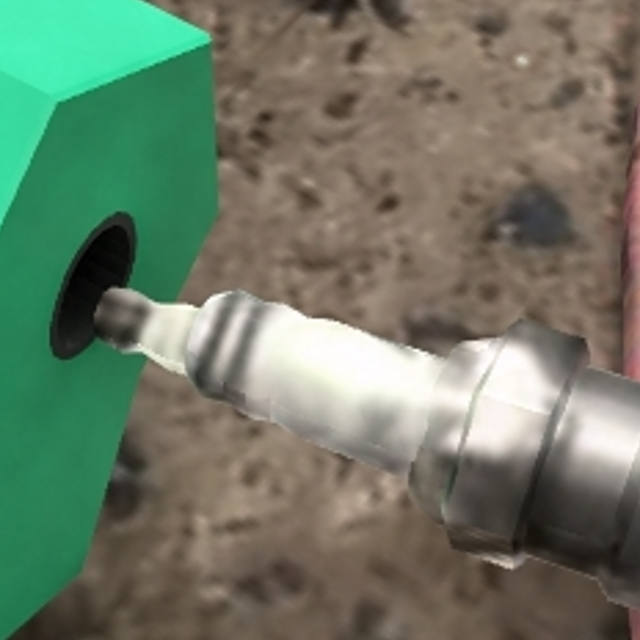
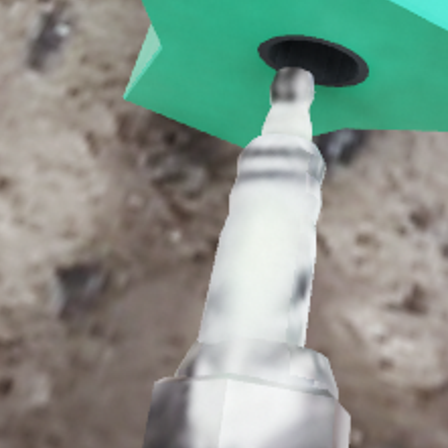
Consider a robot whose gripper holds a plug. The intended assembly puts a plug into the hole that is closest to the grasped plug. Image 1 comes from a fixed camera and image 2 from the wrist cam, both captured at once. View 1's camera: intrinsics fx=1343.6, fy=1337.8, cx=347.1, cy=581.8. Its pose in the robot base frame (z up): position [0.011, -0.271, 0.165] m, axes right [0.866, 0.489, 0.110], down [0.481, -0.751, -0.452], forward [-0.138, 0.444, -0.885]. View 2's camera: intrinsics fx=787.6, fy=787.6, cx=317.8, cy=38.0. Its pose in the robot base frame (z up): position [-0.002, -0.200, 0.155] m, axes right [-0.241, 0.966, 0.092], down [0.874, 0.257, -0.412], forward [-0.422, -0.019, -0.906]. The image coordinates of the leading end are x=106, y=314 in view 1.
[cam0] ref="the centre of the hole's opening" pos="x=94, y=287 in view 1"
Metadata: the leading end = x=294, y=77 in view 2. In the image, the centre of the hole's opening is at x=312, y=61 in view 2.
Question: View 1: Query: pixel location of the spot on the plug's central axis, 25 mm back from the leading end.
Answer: x=340, y=388
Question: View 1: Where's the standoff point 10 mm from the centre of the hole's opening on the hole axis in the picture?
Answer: x=179, y=333
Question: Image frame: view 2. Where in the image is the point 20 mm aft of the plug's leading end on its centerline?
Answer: x=271, y=221
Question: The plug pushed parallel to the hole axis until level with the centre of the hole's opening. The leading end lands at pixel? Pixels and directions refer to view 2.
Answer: x=299, y=59
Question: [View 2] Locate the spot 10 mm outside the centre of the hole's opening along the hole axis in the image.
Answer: x=294, y=130
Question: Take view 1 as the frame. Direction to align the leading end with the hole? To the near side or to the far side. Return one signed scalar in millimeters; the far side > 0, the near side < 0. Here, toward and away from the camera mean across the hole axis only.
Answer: 0.7
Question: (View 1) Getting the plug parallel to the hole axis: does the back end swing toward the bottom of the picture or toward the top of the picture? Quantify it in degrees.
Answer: 10° down
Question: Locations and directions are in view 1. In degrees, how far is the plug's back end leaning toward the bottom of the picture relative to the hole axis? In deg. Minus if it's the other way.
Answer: -10
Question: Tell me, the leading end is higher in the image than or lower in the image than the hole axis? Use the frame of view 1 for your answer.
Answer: lower
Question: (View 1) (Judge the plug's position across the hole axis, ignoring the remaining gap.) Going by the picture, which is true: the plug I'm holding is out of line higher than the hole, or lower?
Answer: lower
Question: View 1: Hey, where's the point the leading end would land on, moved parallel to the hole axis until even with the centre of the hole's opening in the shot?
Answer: x=83, y=301
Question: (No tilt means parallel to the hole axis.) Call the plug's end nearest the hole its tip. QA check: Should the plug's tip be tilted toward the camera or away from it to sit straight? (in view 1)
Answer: The tip should be tilted 4° toward the camera.
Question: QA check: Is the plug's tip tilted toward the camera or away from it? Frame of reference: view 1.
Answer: The tip is tilted 4° away from the camera.
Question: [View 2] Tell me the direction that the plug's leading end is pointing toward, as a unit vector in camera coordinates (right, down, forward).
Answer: [0.12, -0.83, 0.55]
